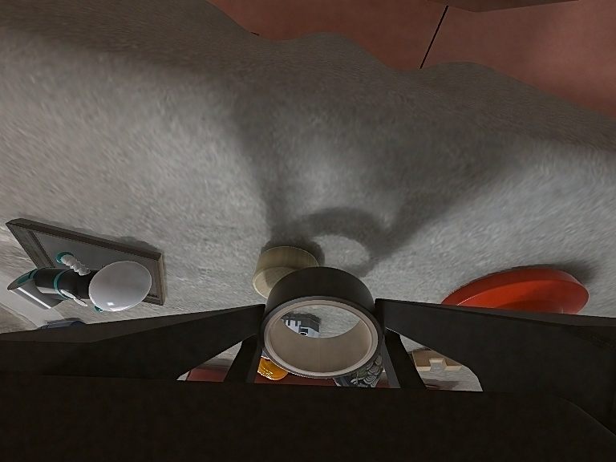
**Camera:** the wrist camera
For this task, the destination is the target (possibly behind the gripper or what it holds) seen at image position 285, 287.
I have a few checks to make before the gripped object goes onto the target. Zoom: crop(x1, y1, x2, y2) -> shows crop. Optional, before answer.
crop(190, 200, 410, 420)
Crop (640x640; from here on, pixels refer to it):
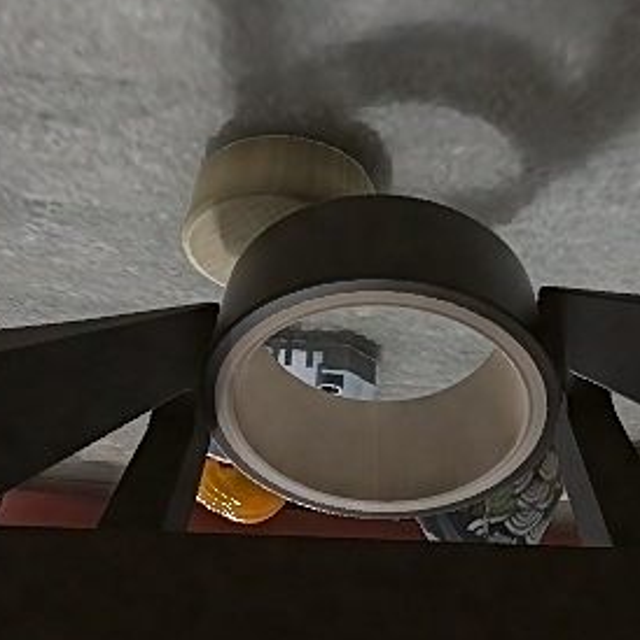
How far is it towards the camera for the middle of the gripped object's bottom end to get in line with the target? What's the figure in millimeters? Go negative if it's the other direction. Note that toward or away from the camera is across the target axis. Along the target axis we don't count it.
3.5
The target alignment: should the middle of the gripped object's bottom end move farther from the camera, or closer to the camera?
Closer
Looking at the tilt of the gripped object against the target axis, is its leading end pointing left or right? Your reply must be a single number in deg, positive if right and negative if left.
1
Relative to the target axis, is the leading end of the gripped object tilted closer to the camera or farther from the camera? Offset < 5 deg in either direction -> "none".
Farther
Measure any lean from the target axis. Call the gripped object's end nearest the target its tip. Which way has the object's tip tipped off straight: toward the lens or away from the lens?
Away from the lens, by 15°.
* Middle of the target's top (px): [278, 253]
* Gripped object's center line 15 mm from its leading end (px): [378, 401]
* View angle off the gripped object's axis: 46 deg
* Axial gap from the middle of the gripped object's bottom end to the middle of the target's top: 8.4 mm
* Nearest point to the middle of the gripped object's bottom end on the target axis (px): [272, 300]
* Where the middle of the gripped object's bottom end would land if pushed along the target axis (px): [377, 270]
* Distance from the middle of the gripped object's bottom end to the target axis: 17.0 mm
